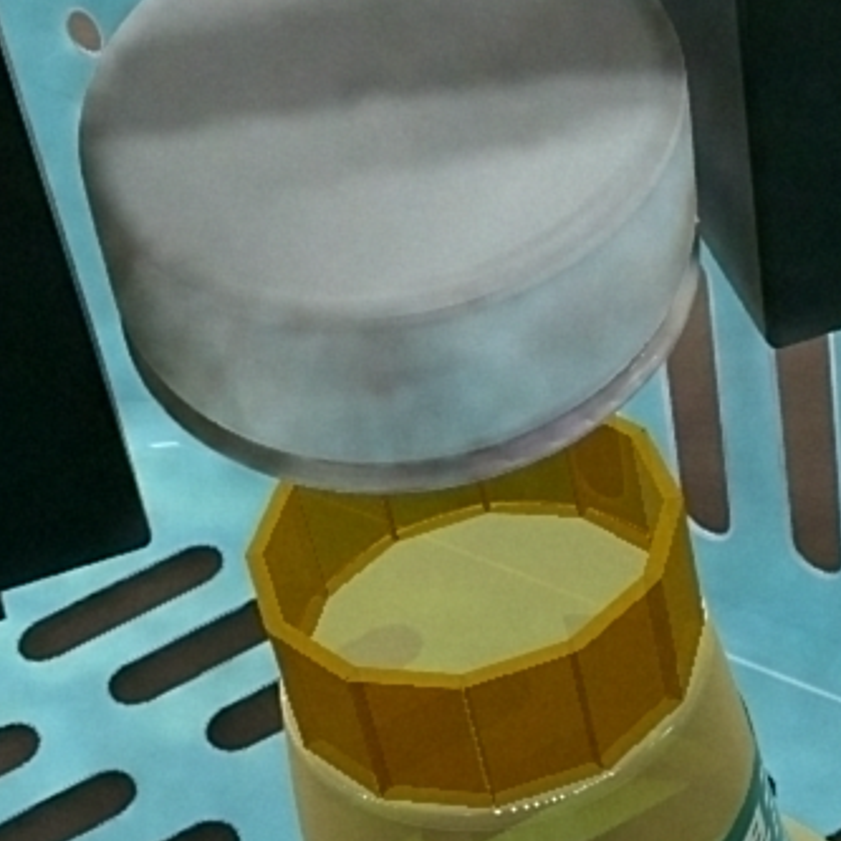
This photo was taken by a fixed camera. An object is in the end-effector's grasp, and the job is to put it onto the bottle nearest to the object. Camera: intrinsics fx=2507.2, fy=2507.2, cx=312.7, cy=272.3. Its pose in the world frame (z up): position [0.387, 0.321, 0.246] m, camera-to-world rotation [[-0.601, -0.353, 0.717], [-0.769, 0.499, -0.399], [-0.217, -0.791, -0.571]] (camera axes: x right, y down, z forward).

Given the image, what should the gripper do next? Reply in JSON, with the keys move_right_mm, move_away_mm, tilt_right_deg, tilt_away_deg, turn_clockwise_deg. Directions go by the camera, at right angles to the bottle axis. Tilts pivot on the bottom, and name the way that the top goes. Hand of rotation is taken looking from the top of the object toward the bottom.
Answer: {"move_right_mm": -0.7, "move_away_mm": 4.2, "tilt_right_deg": -3, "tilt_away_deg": 12, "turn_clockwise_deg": 0}
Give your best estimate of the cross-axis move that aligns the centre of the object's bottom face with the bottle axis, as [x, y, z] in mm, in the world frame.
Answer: [3.9, -1.6, 0.0]
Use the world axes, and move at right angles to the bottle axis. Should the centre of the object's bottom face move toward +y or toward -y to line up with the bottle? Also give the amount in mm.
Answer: -y, 1.6 mm
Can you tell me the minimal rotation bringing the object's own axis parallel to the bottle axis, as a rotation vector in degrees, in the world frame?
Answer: [4, 11, 0]
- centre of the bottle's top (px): [461, 527]
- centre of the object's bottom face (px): [406, 265]
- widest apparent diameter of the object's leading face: 583 px
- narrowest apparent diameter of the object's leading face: 425 px
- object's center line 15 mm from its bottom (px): [379, 104]
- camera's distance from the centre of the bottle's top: 18.9 cm
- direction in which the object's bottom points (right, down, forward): [0.14, 0.67, 0.73]
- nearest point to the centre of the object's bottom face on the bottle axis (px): [387, 233]
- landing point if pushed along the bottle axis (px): [479, 561]
